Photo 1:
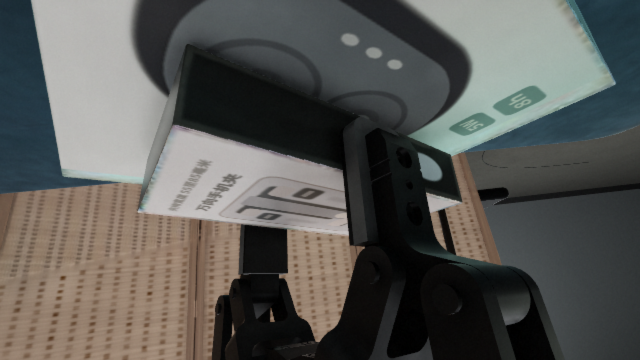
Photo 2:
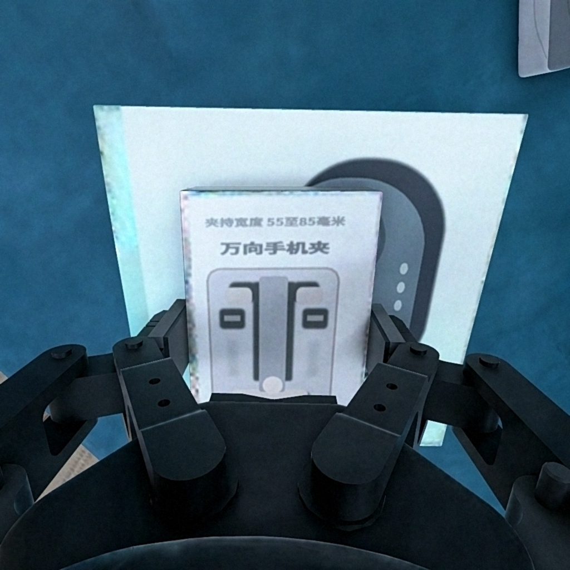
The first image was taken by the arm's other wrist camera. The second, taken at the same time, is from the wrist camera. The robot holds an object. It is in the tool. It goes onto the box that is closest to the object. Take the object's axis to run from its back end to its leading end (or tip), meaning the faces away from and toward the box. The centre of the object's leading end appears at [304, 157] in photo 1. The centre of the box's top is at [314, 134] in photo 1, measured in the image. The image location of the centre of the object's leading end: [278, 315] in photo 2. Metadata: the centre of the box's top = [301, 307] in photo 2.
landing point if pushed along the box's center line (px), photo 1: [303, 145]
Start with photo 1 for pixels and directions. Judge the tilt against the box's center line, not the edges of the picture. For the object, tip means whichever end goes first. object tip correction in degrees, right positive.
-3
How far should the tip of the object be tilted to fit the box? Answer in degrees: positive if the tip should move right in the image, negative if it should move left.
-3°
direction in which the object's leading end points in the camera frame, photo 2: [0.01, -0.32, 0.95]
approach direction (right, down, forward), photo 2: [0.01, -0.39, 0.92]
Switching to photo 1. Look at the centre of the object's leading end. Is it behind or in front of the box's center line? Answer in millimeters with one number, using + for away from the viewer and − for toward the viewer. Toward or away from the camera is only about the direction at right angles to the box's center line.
+9.0
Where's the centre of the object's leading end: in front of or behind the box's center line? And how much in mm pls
behind, 9.0 mm
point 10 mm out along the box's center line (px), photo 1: [317, 156]
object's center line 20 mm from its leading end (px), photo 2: [276, 335]
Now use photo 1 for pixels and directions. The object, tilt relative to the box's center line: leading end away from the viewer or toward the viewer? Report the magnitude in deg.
away, 3°
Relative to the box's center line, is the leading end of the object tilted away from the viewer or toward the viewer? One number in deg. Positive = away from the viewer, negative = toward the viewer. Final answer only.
+3
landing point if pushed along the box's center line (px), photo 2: [278, 309]
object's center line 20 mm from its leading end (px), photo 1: [306, 201]
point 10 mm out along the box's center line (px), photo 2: [301, 318]
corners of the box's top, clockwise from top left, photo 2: [89, 102], [530, 112], [444, 447], [145, 439]
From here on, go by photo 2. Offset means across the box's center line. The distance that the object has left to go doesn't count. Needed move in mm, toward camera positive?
1.0 mm
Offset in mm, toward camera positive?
-1.0 mm
